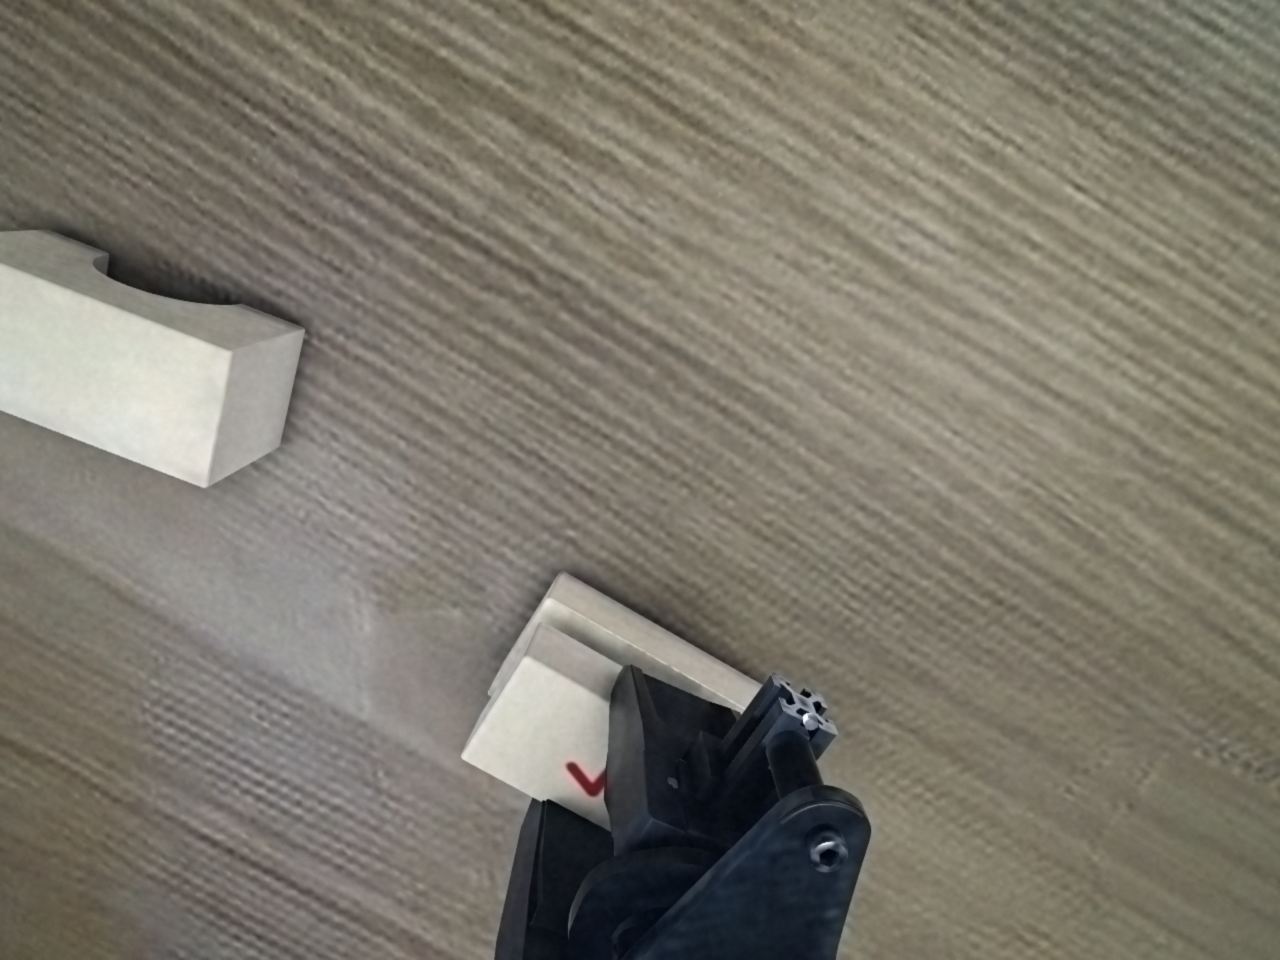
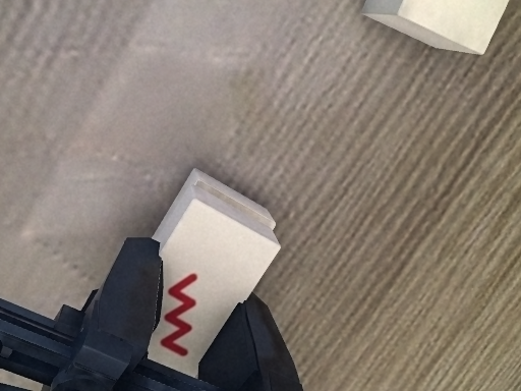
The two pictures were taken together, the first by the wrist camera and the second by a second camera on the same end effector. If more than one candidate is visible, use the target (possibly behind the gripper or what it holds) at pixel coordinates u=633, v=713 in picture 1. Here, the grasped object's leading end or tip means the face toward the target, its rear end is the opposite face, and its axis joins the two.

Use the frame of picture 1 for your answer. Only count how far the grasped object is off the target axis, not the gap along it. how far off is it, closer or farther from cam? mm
farther, 2.9 mm
